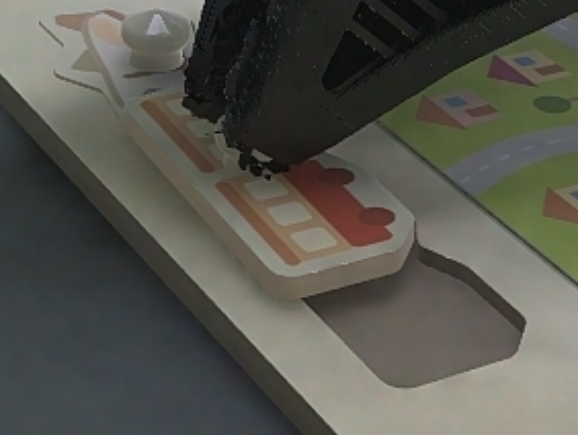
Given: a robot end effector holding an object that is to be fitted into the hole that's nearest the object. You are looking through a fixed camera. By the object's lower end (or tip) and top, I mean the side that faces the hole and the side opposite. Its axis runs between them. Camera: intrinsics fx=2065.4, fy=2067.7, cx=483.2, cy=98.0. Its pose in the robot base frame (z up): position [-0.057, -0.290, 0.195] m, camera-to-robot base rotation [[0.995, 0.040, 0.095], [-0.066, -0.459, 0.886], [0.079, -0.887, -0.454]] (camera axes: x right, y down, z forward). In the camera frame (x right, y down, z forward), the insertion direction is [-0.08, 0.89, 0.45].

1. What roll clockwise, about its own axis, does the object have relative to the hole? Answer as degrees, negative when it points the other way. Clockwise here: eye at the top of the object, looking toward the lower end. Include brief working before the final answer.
Across its lower end, its midline runs from (190, 204) to (342, 168)
Matched to the hole, that would run from (191, 205) to (341, 167)
So it's rolled about 1° clockwise
=> 1

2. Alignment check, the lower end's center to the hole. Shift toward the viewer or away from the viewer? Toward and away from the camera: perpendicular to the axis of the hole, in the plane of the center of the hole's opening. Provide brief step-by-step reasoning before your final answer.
Lower end at (267, 186), hole at (366, 263)
Gap along the axis ≈ 1.8 mm
Pushed straight in, it lands at (267, 195)
Its miss has a component of 62.8 px away from the viewer
Scale that way ≈ 3.28 px/mm
Offset = 62.8 / 3.28 = 19.1 mm
=> Toward

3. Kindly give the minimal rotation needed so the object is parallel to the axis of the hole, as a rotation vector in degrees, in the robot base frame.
[-1, 1, 0]

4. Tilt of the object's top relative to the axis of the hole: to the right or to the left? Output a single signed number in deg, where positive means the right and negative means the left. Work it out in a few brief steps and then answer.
Lower end at (267, 186)
10 mm back along its center line: (268, 131)
If it were straight, that would be at (269, 131)
The difference has a component of 0.7 px to the left
At about 6.35 px/mm, that's 0.7 / 6.35 = 0.1 mm
Its top leans asin(0.1 / 10) = 1° that way, so its lower end points to the right
=> -1

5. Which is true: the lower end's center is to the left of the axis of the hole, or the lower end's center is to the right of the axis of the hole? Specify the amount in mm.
Left, 16.0 mm

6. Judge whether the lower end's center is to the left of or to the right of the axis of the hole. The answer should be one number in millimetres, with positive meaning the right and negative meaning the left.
-16.0

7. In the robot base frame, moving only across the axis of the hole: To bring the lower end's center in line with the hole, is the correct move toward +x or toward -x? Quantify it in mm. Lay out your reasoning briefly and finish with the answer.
Move to the right ≈ 16.0 mm, along [1.00, -0.02, 0.00]
Move away from the viewer ≈ -19.2 mm, along [0.02, 1.00, 0.00]
x: 16.0 × 1.0 + -19.2 × 0.02 = 15.6 mm
=> +x, 15.6 mm

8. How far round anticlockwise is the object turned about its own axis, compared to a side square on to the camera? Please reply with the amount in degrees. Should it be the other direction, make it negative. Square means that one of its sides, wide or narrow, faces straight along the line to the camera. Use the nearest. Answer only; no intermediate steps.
27

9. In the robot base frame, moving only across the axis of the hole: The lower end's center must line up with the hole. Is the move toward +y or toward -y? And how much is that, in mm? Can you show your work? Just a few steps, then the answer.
Move to the right ≈ 16.0 mm, along [1.00, -0.02, 0.00]
Move away from the viewer ≈ -19.2 mm, along [0.02, 1.00, 0.00]
y: 16.0 × -0.02 + -19.2 × 1.0 = -19.5 mm
=> -y, 19.5 mm

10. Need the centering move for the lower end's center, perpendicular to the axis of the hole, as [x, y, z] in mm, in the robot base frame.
[15.6, -19.5, 0.0]
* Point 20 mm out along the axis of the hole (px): (373, 148)
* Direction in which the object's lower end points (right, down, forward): [-0.07, 0.88, 0.46]
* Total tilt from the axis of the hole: 1°
